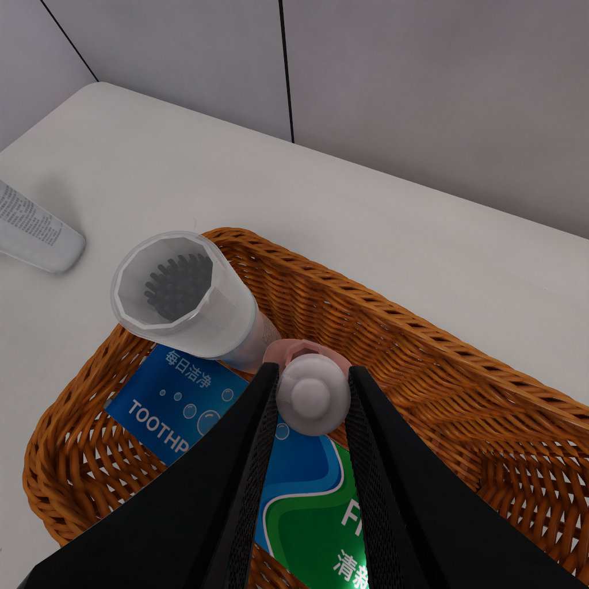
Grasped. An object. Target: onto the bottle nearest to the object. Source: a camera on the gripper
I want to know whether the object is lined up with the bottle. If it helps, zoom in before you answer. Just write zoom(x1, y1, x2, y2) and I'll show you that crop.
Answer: zoom(220, 330, 380, 490)
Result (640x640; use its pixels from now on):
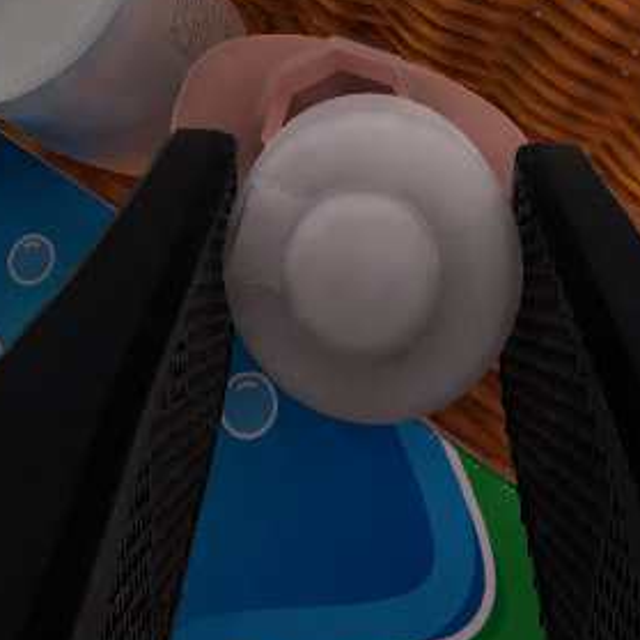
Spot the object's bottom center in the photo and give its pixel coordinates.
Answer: (370, 224)
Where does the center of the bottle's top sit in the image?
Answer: (342, 131)
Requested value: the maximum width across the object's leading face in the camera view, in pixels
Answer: 272 px
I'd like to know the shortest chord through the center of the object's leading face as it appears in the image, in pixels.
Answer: 258 px
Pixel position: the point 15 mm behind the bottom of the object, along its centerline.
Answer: (371, 268)
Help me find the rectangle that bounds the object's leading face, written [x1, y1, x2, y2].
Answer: [242, 91, 502, 362]
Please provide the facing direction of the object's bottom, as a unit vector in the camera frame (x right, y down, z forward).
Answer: [0.07, 0.13, 0.99]
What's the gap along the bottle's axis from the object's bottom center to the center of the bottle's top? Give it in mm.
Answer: Hard to tell when looking along the axis: probably 3 to 15 mm. A look from the side would help.
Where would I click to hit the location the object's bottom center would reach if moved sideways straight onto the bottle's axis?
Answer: (339, 125)
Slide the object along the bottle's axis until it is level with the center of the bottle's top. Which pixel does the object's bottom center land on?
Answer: (371, 225)
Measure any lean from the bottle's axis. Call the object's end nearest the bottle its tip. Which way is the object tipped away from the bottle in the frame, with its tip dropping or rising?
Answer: rising
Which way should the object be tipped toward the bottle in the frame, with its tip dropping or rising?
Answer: dropping
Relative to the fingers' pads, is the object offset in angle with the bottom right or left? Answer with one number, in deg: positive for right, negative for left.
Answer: +1
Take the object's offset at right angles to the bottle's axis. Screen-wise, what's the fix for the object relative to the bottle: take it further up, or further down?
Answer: Take it further up on the screen.
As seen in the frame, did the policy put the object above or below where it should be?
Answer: Below
